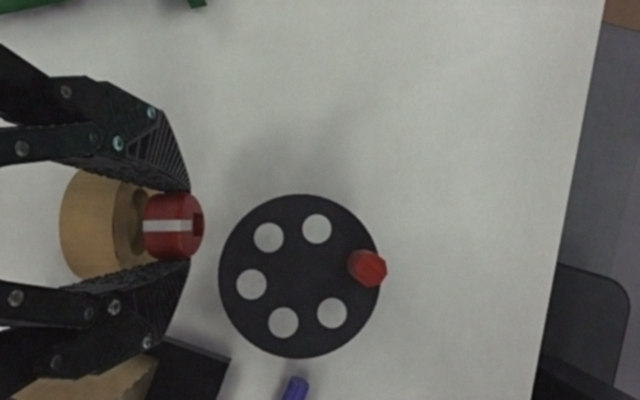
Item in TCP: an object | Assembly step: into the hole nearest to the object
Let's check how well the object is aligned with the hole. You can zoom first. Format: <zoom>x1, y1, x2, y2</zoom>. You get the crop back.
<zoom>50, 130, 230, 310</zoom>
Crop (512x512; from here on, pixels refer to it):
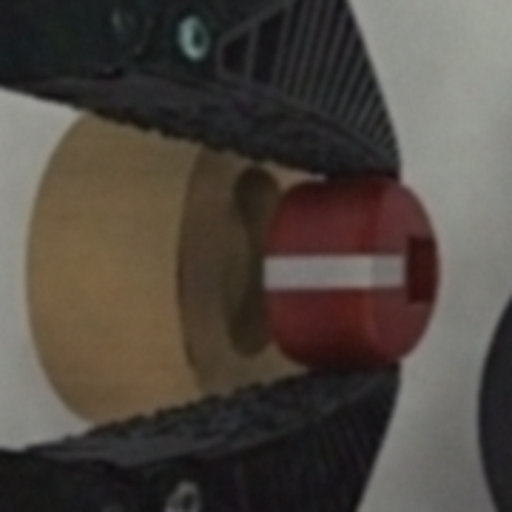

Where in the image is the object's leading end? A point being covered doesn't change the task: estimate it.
(306, 272)

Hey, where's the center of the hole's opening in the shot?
(261, 261)

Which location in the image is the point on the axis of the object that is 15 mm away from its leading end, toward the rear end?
(389, 271)

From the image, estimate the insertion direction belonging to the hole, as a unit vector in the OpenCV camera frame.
[-1.00, -0.01, -0.05]

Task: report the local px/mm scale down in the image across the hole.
5.0

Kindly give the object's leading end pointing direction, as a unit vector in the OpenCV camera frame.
[-1.00, 0.02, 0.06]

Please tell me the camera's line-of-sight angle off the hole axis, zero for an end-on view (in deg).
67°

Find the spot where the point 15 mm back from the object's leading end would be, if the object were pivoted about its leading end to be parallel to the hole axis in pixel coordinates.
(392, 272)

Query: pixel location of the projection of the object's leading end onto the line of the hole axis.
(354, 261)

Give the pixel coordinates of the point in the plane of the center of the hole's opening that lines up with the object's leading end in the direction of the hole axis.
(201, 272)

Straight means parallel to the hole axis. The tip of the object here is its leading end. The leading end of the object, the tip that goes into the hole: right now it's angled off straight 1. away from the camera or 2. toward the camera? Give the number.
1

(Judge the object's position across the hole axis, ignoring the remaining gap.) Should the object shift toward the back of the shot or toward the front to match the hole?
Toward the back

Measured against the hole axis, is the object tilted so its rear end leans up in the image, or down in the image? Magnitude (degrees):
Up, 1°

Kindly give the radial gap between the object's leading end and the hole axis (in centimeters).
2.50 cm
